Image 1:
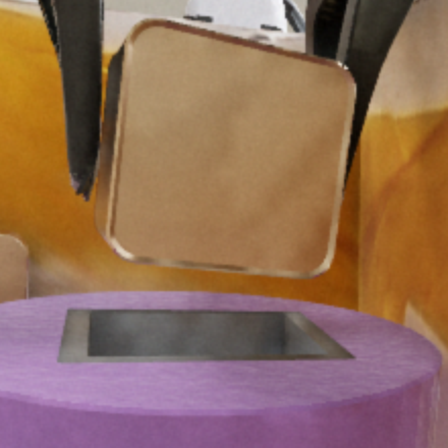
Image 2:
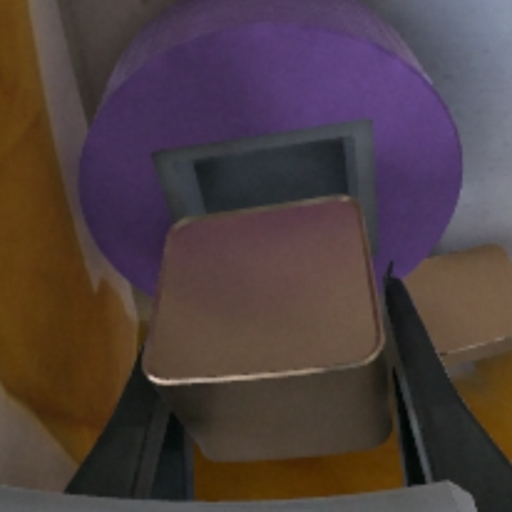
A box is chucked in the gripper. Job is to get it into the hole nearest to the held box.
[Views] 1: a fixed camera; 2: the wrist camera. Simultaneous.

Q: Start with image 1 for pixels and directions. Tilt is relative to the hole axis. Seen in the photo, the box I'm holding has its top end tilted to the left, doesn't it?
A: No
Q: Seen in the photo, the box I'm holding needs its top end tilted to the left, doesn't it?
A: Yes
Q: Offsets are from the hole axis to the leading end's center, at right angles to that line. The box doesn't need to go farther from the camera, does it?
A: No, it doesn't.
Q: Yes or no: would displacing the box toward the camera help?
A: Yes
